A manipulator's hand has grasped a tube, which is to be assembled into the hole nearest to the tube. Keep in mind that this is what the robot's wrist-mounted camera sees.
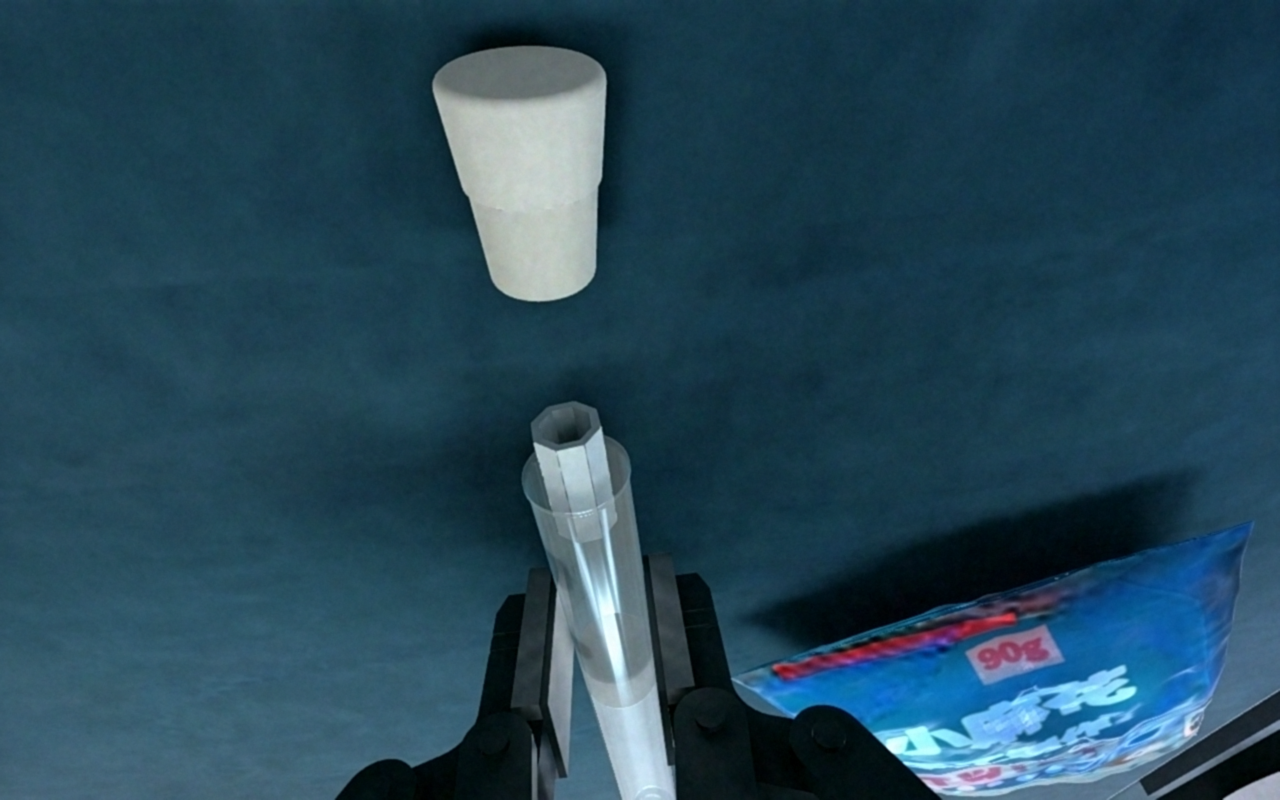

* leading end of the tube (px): (565, 425)
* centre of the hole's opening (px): (544, 273)
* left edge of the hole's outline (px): (497, 277)
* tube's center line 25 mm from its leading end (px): (586, 519)
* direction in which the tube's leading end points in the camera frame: [-0.09, -0.75, -0.65]
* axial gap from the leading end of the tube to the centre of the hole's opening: 28.3 mm
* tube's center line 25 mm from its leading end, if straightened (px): (576, 514)
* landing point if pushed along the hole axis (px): (548, 283)
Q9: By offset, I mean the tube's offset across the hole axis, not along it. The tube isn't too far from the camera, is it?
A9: No, it isn't.
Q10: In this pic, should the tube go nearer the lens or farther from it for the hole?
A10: Farther
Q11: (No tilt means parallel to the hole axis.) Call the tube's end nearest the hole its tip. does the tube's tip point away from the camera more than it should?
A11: yes
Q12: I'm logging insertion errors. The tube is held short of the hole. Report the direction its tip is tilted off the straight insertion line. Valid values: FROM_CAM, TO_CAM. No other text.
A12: FROM_CAM
